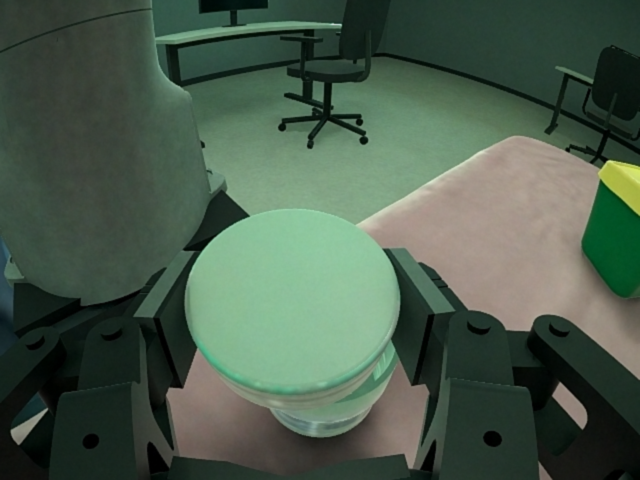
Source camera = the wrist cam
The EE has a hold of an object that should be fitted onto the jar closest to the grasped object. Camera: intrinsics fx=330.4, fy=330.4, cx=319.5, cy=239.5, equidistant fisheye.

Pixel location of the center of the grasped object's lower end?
[293, 319]

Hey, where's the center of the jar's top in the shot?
[323, 329]

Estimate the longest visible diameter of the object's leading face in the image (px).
183

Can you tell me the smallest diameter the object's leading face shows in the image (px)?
161

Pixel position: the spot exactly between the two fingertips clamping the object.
[292, 281]

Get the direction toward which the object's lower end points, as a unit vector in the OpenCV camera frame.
[-0.04, 0.66, 0.75]

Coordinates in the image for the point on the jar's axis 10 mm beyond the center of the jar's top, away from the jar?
[325, 310]

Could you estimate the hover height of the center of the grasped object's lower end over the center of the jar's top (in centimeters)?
0.76

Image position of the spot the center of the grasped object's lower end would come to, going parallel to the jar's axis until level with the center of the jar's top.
[294, 333]

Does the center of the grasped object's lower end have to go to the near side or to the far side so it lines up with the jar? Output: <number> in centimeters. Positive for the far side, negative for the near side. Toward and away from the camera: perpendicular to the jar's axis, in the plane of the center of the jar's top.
+0.18

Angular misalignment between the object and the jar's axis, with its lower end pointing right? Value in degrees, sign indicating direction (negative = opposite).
0

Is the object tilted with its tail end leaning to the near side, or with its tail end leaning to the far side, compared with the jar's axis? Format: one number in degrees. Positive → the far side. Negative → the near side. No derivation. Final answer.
-9

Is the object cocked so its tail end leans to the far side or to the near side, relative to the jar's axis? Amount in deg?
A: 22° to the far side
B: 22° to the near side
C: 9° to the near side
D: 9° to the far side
C
